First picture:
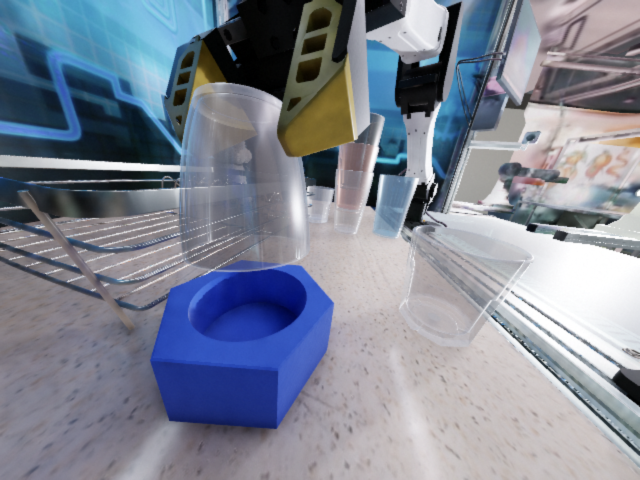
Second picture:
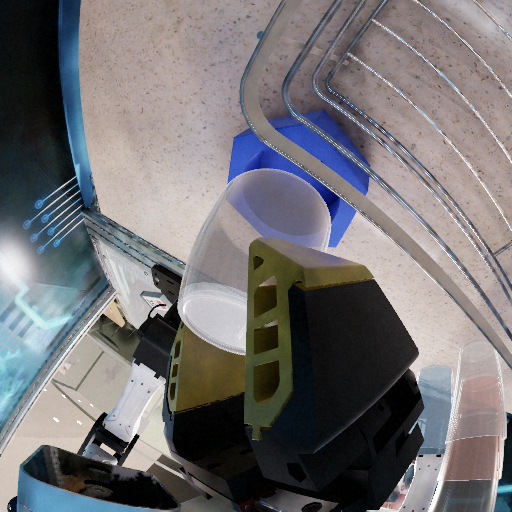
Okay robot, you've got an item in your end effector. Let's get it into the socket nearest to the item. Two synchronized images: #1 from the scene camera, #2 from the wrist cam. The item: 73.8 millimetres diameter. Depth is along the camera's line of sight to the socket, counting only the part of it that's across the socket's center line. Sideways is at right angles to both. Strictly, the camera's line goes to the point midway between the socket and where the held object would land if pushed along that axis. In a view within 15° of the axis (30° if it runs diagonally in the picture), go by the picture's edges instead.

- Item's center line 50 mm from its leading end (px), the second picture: (248,279)
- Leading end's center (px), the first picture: (252,248)
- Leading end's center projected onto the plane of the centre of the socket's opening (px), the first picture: (254,294)
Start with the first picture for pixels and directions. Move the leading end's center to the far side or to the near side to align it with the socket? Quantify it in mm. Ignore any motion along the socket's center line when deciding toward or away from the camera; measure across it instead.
Near side, 0.9 mm
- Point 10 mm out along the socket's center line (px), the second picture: (284,201)
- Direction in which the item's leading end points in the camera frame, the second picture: [0.29, -0.66, 0.70]
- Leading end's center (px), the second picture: (272,222)
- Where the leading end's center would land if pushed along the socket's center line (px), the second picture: (289,195)
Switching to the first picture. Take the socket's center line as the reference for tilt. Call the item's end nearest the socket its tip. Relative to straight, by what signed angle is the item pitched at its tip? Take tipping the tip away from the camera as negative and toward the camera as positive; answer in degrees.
+7°
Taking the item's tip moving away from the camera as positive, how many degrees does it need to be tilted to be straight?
7°
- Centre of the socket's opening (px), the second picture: (288,194)
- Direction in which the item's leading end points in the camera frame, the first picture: [-0.04, 0.97, 0.25]
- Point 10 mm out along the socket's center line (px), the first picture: (252,283)
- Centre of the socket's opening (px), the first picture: (253,295)
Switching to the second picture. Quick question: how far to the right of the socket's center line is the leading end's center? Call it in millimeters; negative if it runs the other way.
1.1
